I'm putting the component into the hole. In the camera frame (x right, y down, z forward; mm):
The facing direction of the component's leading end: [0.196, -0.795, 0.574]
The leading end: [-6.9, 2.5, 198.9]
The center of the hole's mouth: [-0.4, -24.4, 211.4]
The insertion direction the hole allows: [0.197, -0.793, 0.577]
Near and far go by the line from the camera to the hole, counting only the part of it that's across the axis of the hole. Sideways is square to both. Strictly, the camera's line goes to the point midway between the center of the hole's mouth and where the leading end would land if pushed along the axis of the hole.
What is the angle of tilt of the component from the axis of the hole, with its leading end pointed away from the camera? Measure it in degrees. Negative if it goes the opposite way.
-0.2

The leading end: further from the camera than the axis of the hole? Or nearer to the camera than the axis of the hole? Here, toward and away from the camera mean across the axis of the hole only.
further

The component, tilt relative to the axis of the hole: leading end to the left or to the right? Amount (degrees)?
0.1° left
